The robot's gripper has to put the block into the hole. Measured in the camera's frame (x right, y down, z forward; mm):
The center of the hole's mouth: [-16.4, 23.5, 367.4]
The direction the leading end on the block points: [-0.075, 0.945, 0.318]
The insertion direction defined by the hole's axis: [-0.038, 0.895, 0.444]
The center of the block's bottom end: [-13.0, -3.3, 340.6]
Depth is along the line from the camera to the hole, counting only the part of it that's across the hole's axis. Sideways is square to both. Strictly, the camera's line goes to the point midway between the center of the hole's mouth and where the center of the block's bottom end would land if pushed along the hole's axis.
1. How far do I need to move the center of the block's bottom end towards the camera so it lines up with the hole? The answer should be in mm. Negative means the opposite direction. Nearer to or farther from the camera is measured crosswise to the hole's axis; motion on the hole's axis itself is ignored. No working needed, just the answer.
-12

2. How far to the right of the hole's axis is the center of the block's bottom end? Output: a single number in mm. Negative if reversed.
+2

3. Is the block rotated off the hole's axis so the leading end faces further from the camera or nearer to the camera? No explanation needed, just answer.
nearer

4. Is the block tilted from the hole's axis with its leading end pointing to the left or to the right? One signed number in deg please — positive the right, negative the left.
-2.4
